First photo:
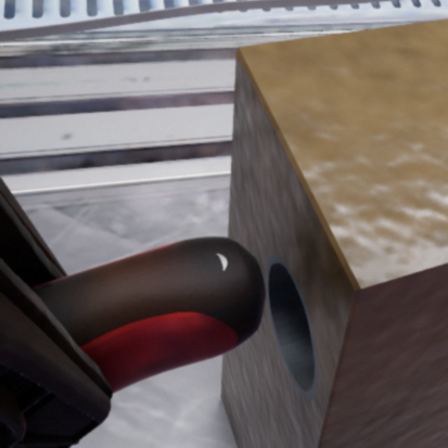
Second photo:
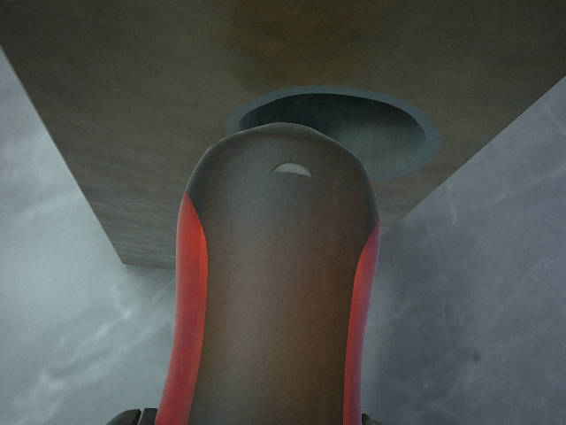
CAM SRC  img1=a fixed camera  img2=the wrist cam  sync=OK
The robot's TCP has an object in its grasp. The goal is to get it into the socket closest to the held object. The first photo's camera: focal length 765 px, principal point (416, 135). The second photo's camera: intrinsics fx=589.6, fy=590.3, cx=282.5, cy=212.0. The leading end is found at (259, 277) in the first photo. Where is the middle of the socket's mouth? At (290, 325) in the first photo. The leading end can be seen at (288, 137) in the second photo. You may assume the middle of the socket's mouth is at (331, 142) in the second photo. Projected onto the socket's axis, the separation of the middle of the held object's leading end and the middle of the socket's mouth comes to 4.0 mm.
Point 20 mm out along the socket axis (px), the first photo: (175, 361)
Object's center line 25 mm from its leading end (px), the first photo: (107, 329)
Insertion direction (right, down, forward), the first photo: [0.87, -0.18, 0.45]
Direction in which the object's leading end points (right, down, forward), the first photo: [0.89, -0.26, 0.38]
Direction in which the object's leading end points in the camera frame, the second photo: [0.10, -0.97, 0.21]
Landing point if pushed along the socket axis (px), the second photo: (292, 102)
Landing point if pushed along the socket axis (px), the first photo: (282, 270)

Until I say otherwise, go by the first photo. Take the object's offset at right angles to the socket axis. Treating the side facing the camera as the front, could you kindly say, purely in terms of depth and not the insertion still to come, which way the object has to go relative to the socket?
Toward the back

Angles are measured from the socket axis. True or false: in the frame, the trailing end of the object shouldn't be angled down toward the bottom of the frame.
True

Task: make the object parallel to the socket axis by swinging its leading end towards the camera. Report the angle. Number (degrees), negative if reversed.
-4.8
